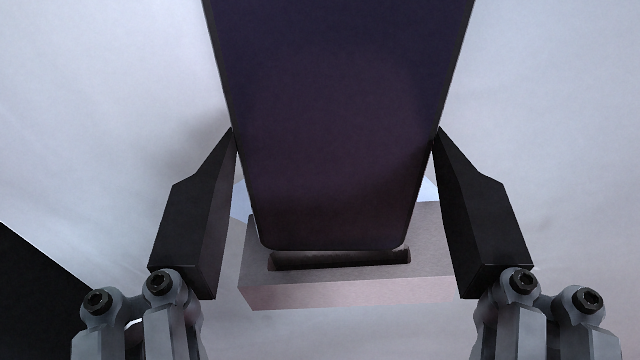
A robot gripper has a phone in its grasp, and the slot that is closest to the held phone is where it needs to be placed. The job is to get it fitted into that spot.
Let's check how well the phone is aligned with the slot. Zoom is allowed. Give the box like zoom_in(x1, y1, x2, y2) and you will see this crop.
zoom_in(140, 0, 490, 350)
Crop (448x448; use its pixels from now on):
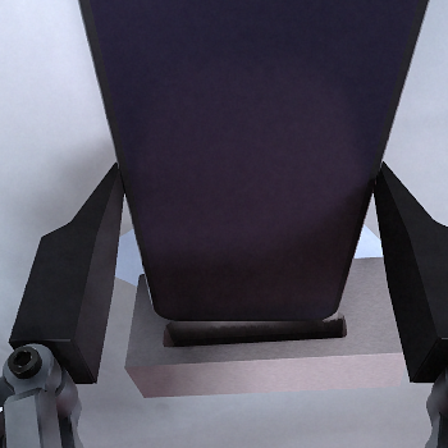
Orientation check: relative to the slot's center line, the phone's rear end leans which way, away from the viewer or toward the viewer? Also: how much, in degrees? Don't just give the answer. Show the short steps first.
Leading end at (245, 313)
50 mm back along its center line: (247, 231)
If it were straight, that would be at (227, 230)
The difference has a component of 3.8 px toward the viewer
At about 2.39 px/mm, that's 3.8 / 2.39 = 1.6 mm
Its rear end leans asin(1.6 / 50) = 2° that way, so its leading end points away from the viewer
=> 2 degrees toward
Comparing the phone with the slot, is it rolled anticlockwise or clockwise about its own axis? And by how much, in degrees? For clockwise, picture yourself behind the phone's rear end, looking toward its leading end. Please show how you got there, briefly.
Across its leading end, its midline runs from (166, 313) to (324, 313)
Matched to the slot, that would run from (166, 313) to (324, 313)
So it's rolled about 0°
=> 0 degrees
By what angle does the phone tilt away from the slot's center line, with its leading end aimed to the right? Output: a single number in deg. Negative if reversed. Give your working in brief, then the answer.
Leading end at (245, 313)
50 mm back along its center line: (247, 231)
If it were straight, that would be at (227, 230)
The difference has a component of 19.2 px to the right
At about 3.18 px/mm, that's 19.2 / 3.18 = 6.0 mm
Its rear end leans asin(6.0 / 50) = 7° that way, so its leading end points to the left
=> -7
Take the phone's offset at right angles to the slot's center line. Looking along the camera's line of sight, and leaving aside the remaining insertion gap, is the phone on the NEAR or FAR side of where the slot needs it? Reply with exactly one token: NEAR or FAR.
FAR
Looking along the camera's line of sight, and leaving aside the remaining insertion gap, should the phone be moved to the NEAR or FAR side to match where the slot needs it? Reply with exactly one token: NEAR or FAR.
NEAR
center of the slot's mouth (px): (253, 329)
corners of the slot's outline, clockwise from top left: (164, 322), (344, 311), (348, 337), (162, 347)
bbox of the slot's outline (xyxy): [162, 311, 348, 347]
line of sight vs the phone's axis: 31 degrees
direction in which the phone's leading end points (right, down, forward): [0.01, 0.64, 0.76]
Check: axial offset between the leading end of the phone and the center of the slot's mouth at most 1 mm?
no
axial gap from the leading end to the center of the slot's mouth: 7.6 mm
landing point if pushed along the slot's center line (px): (247, 323)
